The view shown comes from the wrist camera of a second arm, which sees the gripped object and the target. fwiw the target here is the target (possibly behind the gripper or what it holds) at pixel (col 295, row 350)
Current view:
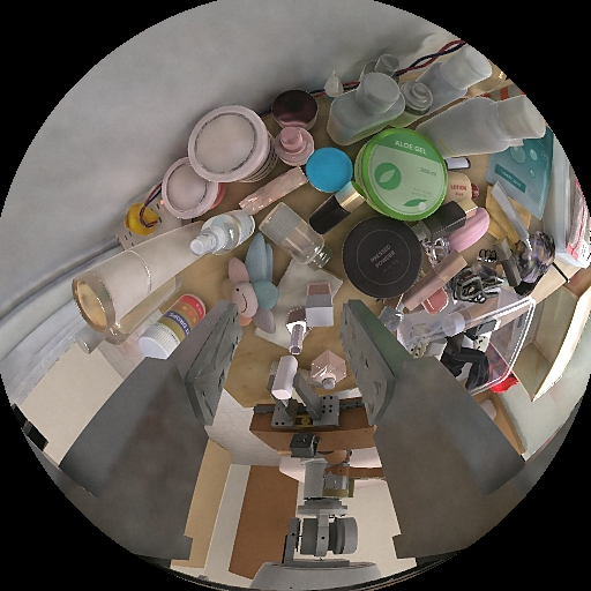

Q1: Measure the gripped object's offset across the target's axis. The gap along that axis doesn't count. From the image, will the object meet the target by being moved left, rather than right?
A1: No
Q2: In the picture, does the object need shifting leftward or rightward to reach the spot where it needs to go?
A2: It needs shifting rightward.
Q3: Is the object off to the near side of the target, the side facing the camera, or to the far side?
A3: far
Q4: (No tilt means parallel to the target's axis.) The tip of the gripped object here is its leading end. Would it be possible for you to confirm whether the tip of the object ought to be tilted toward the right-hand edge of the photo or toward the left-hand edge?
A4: It ought to be tilted toward the left-hand edge.
